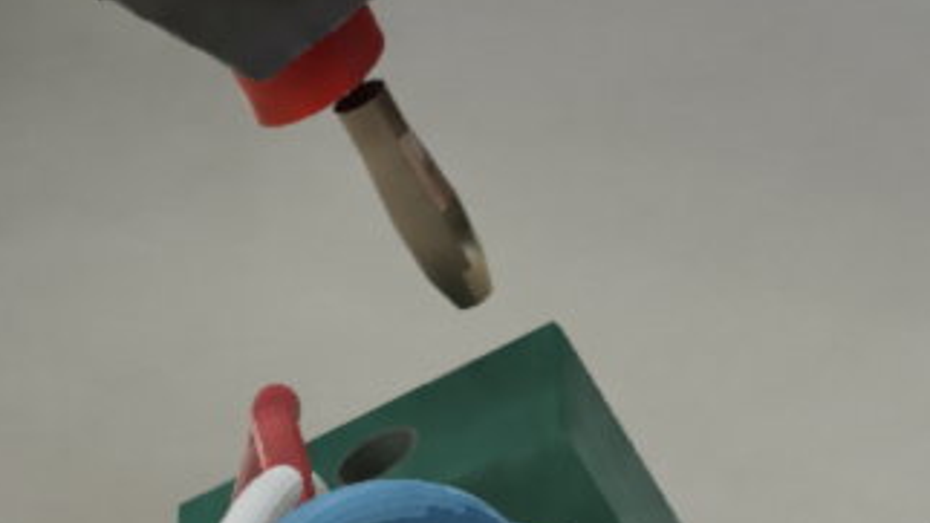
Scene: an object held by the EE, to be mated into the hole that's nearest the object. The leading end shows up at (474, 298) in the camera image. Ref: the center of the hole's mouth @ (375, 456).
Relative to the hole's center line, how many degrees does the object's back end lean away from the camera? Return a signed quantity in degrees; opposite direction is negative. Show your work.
Leading end at (474, 298)
10 mm back along its center line: (398, 158)
If it were straight, that would be at (391, 163)
The difference has a component of 1.1 px away from the camera
At about 6.73 px/mm, that's 1.1 / 6.73 = 0.2 mm
Its back end leans asin(0.2 / 10) = 1° that way, so its leading end points toward the camera
Final answer: 1
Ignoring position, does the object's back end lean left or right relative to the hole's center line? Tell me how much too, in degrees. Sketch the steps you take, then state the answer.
Leading end at (474, 298)
10 mm back along its center line: (398, 158)
If it were straight, that would be at (391, 163)
The difference has a component of 8.5 px right
At about 17.28 px/mm, that's 8.5 / 17.28 = 0.5 mm
Its back end leans asin(0.5 / 10) = 3° that way, so its leading end points left
Final answer: 3° right
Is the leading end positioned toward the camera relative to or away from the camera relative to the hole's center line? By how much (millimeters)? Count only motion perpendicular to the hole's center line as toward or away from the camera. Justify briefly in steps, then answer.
Leading end at (474, 298), hole at (375, 456)
Gap along the axis ≈ 4.5 mm
Pushed straight in, it lands at (511, 358)
Its miss has a component of 12.1 px away from the camera
Scale that way ≈ 7.07 px/mm
Offset = 12.1 / 7.07 = 1.7 mm
Final answer: 1.7 mm away
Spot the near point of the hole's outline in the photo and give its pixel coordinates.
(384, 472)
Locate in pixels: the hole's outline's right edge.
(412, 433)
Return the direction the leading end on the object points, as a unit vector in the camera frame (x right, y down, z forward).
[0.43, 0.80, 0.41]
